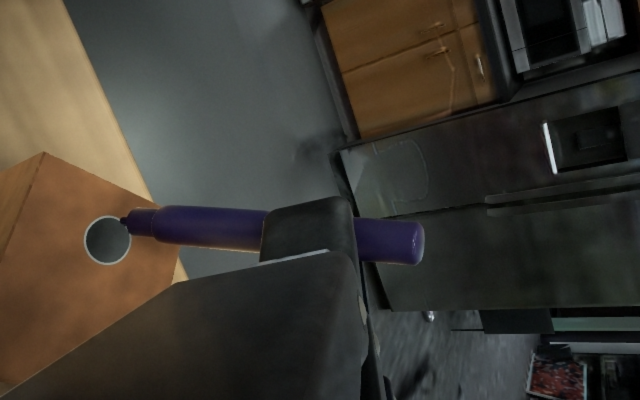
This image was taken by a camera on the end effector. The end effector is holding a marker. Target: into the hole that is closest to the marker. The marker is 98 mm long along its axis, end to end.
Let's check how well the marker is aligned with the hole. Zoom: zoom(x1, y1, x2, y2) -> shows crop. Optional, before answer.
zoom(20, 110, 220, 310)
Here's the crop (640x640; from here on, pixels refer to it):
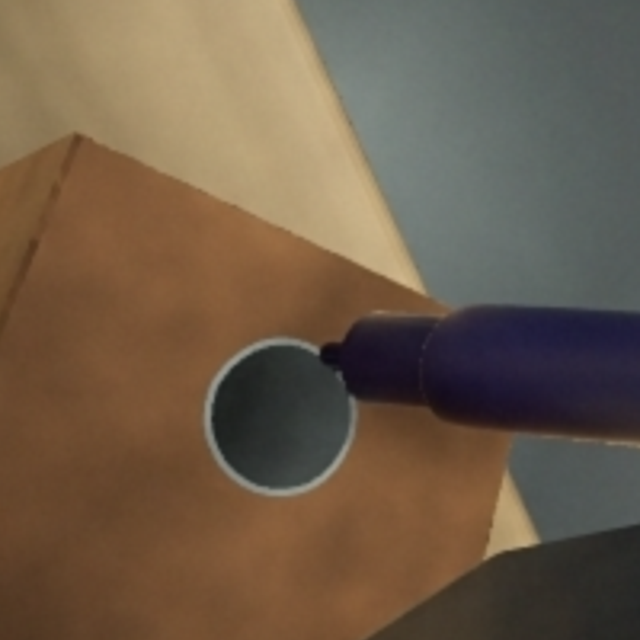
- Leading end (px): (323, 353)
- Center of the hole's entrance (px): (283, 416)
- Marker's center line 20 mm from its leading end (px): (472, 366)
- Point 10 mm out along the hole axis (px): (341, 403)
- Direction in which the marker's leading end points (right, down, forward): [-0.90, -0.04, 0.42]
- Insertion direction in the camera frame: [-0.82, 0.17, 0.55]
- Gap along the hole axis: 2 mm
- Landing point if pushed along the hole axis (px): (309, 357)
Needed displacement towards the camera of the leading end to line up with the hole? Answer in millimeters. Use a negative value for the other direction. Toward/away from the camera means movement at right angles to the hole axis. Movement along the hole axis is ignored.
4
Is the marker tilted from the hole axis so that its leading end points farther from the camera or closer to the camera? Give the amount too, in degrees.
7 deg closer
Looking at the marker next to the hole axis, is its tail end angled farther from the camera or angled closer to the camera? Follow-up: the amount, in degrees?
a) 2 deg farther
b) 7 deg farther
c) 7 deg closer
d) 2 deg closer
b
